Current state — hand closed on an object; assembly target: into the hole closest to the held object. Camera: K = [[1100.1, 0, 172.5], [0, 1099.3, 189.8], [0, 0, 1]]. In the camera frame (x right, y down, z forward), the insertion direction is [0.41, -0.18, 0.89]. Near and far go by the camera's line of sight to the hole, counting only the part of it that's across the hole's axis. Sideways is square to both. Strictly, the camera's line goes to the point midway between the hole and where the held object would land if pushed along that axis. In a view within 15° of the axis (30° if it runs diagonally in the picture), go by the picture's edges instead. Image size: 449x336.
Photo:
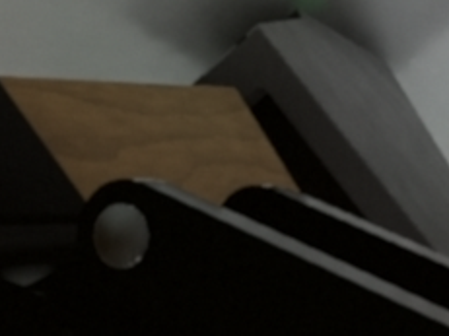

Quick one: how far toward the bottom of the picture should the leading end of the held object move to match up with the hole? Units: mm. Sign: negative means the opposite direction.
2.1
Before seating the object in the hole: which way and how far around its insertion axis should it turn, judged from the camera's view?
counterclockwise 3.9°
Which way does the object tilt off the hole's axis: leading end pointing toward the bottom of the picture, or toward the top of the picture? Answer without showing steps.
down
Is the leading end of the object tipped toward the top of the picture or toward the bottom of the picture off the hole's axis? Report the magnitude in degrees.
down, 7.2 deg
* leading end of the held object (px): (260, 173)
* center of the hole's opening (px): (293, 173)
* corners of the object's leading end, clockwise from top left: (196, 114), (235, 85), (328, 236), (287, 263)
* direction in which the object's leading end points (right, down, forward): [0.46, -0.06, 0.89]
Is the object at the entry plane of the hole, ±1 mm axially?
no
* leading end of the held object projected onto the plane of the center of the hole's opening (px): (289, 159)
